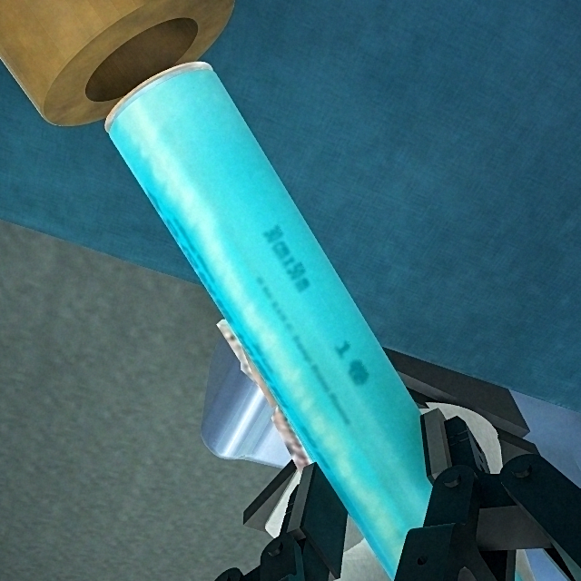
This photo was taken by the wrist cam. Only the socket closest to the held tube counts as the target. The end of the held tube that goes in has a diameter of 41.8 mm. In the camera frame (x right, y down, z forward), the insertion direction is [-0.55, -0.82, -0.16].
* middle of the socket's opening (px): (143,62)
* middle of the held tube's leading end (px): (157,96)
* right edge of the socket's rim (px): (197,25)
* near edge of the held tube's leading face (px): (143,76)
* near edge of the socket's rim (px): (128,39)
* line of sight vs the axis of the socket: 71.8°
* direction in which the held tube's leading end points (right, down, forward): [-0.52, -0.85, -0.10]

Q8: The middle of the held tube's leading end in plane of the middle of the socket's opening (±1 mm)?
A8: no
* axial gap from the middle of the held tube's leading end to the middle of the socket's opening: 12.2 mm
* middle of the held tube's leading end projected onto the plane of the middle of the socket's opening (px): (136,64)

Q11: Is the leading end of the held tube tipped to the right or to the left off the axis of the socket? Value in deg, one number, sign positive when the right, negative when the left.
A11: 2.3

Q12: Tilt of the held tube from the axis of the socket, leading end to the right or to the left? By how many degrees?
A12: right, 2.3°

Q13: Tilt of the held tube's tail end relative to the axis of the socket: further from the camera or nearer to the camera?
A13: nearer

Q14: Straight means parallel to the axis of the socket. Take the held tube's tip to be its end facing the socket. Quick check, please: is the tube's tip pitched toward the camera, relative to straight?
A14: No
